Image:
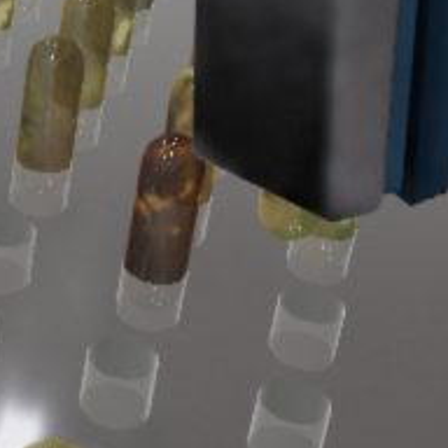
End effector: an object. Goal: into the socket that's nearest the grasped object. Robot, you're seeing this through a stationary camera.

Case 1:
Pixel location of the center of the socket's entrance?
[312, 303]
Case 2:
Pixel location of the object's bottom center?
[284, 235]
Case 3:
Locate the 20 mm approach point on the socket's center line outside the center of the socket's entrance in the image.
[355, 120]
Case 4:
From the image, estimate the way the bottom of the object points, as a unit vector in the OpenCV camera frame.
[-0.12, 0.89, 0.45]
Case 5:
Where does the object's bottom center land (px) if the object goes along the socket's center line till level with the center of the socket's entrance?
[275, 276]
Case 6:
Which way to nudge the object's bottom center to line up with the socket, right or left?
Right
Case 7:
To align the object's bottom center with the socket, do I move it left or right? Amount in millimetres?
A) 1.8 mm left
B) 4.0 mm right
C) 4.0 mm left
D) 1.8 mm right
B
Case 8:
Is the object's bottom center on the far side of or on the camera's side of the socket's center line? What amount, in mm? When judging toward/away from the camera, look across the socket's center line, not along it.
3.2 mm to the far side
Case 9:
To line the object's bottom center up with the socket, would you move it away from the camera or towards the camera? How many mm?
3.2 mm towards
